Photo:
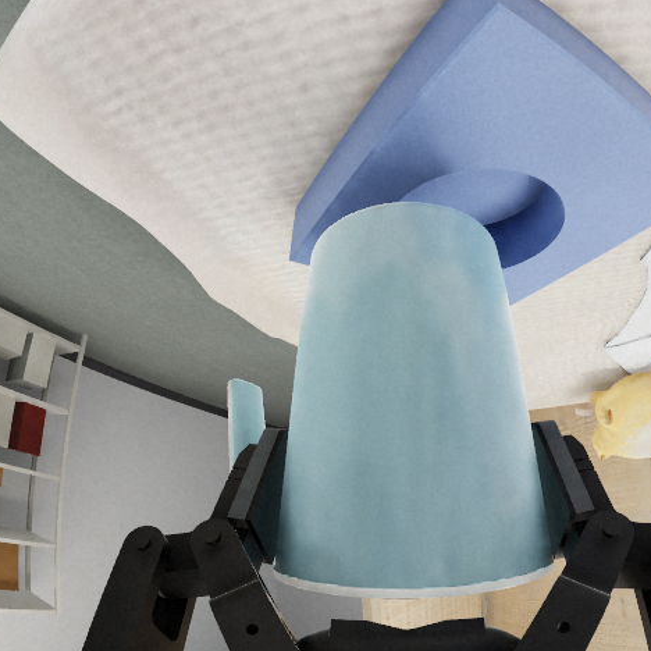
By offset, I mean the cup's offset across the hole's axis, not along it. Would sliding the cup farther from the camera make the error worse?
No
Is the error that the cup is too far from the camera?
No
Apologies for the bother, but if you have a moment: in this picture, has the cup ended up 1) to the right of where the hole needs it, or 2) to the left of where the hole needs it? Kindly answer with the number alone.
2
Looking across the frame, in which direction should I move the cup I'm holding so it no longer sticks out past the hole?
To the right.
